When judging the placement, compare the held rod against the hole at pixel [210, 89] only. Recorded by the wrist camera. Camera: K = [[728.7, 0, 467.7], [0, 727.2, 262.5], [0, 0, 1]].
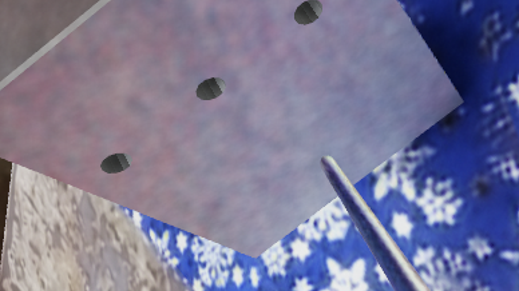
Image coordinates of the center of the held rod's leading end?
[322, 156]

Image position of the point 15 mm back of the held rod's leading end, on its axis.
[371, 228]

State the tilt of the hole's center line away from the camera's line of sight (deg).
50°

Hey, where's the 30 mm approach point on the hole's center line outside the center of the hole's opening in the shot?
[290, 224]

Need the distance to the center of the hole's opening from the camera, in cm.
13.4 cm

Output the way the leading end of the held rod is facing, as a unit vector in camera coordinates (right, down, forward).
[-0.55, -0.80, 0.25]

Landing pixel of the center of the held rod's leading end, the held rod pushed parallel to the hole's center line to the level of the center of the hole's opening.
[261, 60]
